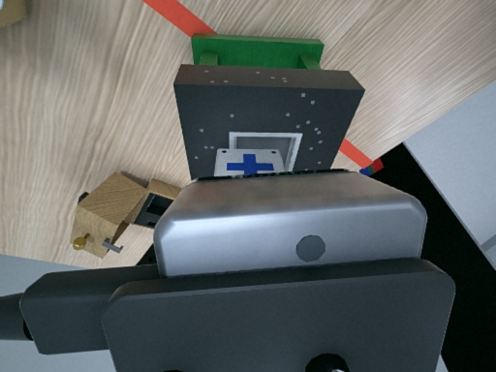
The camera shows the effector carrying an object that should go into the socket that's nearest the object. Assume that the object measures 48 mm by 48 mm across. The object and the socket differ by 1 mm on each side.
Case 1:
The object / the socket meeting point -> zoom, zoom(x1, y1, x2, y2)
zoom(160, 80, 320, 240)
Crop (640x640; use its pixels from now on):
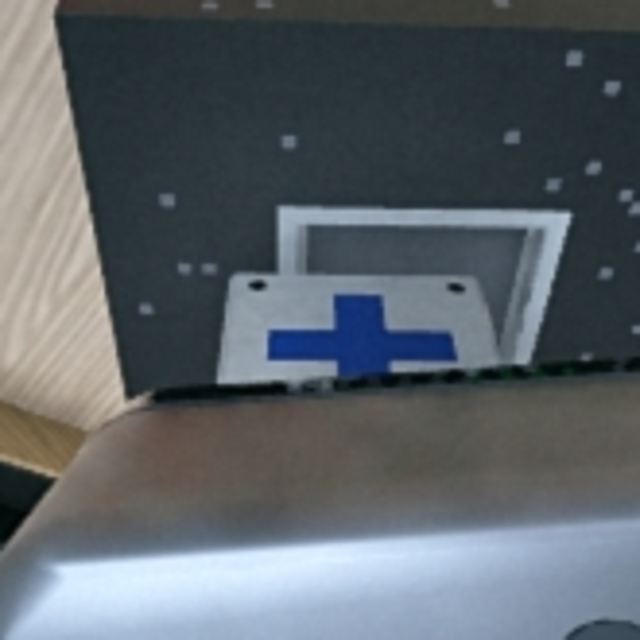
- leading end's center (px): (351, 370)
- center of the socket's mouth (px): (411, 321)
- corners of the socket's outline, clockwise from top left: (298, 224), (547, 228), (502, 400), (295, 400)
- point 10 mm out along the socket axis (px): (415, 353)
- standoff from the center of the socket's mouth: 14.5 mm
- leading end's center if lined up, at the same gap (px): (417, 367)
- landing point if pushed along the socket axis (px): (347, 324)
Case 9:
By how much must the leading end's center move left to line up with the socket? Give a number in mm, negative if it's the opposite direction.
-13.8
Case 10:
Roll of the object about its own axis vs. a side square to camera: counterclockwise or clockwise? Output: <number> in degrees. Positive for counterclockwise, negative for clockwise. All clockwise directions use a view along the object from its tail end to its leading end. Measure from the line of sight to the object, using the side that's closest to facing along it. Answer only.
-5
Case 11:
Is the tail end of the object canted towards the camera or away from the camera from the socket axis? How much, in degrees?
towards, 7 degrees
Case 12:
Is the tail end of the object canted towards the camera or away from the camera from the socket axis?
towards
